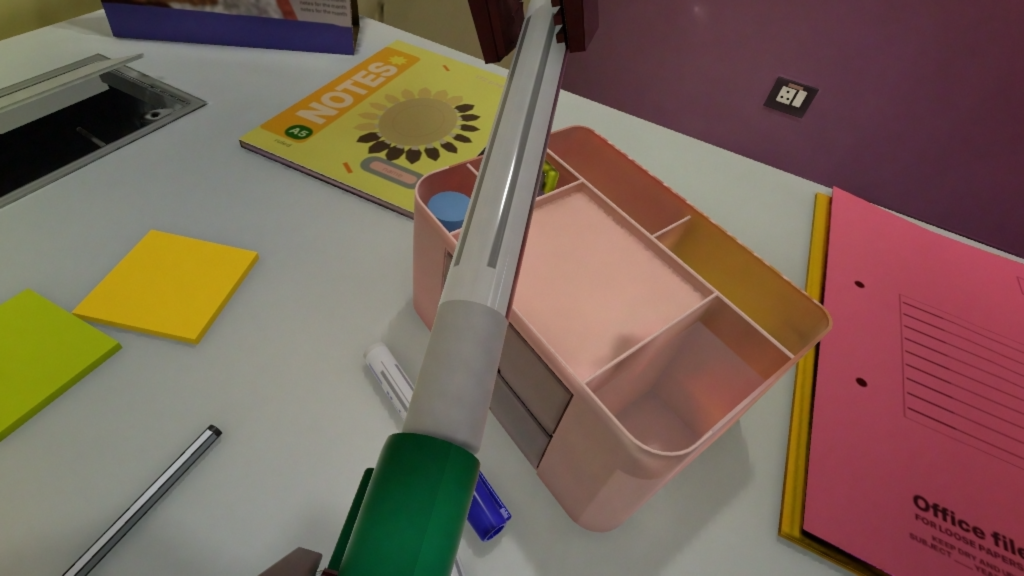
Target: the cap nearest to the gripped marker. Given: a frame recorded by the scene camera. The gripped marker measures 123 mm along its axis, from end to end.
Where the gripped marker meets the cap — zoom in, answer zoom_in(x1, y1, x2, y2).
zoom_in(260, 190, 580, 510)
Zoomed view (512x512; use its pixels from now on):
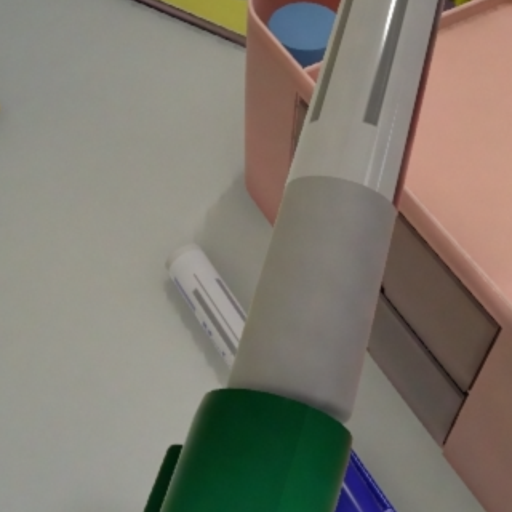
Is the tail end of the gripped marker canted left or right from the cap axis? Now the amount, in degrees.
3 degrees left
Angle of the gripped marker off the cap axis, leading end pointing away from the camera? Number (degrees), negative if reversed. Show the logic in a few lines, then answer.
Leading end at (287, 409)
50 mm back along its center line: (385, 31)
If it were straight, that would be at (394, 64)
The difference has a component of 31.6 px towards the camera
At about 5.07 px/mm, that's 31.6 / 5.07 = 6.2 mm
Its tail end leans asin(6.2 / 50) = 7° that way, so its leading end points away from the camera
Answer: 7
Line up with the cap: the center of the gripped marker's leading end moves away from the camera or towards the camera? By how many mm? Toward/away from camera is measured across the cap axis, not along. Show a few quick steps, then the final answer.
Leading end at (287, 409), cap at (277, 421)
Gap along the axis ≈ 1.5 mm
Pushed straight in, it lands at (282, 424)
Its miss has a component of 0.9 px away from the camera
Scale that way ≈ 3.01 px/mm
Offset = 0.9 / 3.01 = 0.3 mm
Answer: 0.3 mm towards
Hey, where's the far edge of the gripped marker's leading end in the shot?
(283, 421)
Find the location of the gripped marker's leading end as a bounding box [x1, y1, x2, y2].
[223, 389, 350, 428]
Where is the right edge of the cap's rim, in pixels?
(345, 441)
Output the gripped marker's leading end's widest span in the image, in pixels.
130
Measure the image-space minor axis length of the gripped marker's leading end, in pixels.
25
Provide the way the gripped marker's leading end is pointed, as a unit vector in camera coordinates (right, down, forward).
[-0.19, 0.85, -0.48]
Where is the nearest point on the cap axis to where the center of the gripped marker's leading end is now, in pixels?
(281, 407)
